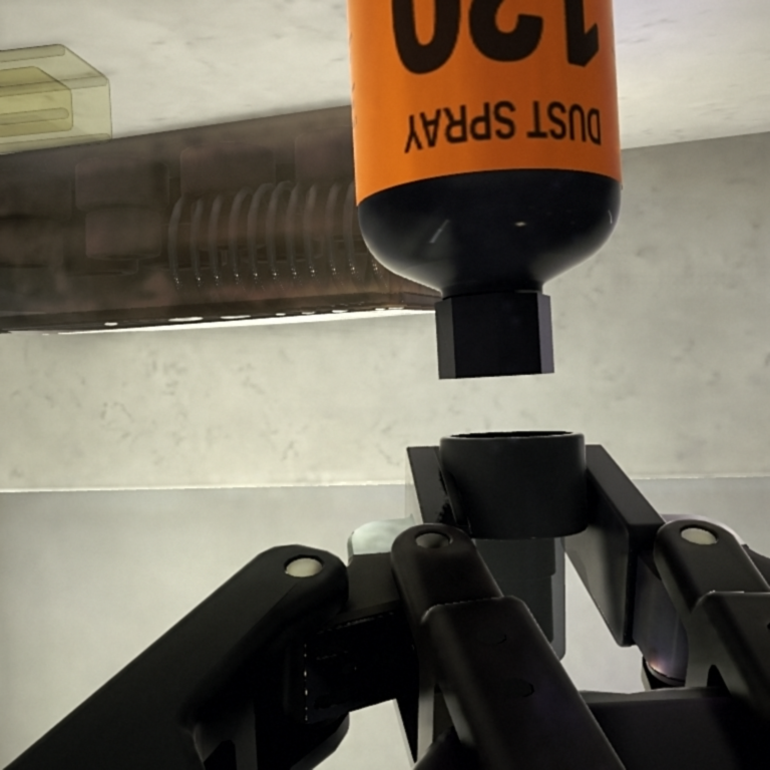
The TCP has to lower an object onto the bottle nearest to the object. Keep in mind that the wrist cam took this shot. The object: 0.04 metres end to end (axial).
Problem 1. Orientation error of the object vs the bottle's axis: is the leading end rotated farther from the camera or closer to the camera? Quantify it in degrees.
Farther, 1°
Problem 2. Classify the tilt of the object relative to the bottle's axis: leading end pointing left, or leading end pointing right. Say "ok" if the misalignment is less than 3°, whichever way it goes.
ok
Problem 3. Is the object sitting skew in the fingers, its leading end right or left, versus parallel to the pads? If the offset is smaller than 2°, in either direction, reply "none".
none
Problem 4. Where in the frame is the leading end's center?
(511, 434)
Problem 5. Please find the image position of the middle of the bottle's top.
(495, 376)
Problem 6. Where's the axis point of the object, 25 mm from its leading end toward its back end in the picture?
(516, 572)
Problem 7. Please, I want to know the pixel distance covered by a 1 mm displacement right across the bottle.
5.6
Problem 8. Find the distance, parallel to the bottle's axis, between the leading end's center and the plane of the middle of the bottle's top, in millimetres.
10.6 mm
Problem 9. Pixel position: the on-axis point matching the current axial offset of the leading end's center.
(498, 434)
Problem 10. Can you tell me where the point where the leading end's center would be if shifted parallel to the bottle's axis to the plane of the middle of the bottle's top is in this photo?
(507, 375)
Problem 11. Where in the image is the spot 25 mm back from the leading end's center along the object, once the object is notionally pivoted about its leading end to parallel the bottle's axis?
(518, 572)
